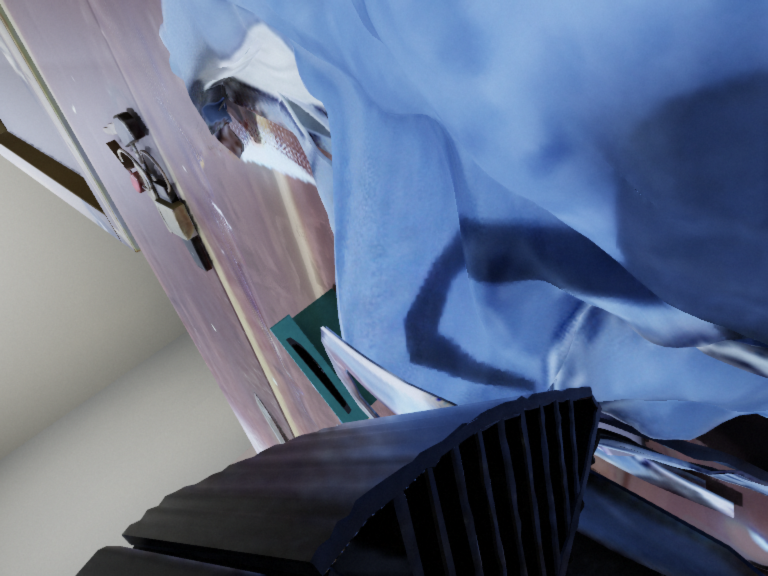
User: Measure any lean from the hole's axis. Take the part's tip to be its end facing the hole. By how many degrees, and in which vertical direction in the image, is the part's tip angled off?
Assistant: 9.3° up
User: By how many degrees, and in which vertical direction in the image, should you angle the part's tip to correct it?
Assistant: 9.3° down
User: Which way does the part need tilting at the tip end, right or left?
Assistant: Right
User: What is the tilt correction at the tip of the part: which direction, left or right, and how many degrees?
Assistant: Right, 16.1°
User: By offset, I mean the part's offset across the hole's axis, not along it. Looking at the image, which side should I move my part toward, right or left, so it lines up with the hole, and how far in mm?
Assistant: Left, 4.0 mm
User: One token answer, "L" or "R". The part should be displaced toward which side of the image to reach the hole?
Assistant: L
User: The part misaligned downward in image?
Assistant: Yes
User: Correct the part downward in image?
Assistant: No
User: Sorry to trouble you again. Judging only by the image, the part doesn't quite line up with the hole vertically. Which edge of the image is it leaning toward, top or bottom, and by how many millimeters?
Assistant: Bottom, 1.4 mm
